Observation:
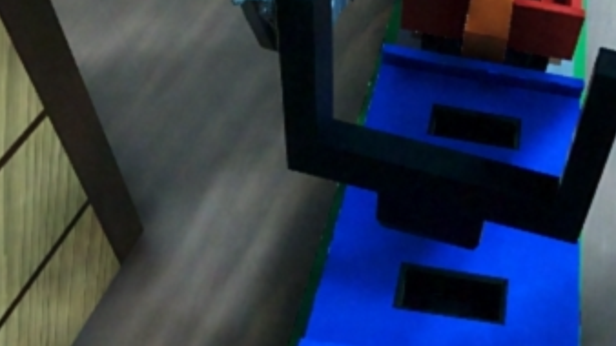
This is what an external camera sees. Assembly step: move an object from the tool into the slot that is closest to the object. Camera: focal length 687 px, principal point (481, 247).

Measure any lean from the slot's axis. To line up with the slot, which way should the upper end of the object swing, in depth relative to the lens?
Toward the lens
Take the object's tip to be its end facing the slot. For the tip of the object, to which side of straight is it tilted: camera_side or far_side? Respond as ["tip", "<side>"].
["tip", "camera_side"]
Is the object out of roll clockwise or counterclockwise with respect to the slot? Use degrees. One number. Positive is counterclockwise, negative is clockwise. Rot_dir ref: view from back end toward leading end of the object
-8
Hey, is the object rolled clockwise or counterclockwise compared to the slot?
clockwise
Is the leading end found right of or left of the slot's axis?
left
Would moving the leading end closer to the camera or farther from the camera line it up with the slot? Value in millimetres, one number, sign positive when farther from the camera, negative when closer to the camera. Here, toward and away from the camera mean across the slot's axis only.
-1.1
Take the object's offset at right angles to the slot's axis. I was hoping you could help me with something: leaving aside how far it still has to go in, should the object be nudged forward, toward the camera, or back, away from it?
forward
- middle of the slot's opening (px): (452, 293)
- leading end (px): (431, 228)
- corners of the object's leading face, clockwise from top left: (388, 203), (483, 228), (475, 254), (376, 227)
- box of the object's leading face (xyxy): [376, 203, 483, 254]
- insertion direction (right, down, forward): [-0.14, 0.59, 0.80]
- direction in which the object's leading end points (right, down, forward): [-0.15, 0.68, 0.72]
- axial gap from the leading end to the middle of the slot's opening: 19.7 mm
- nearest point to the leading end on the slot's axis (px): (463, 238)
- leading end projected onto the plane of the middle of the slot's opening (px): (423, 283)
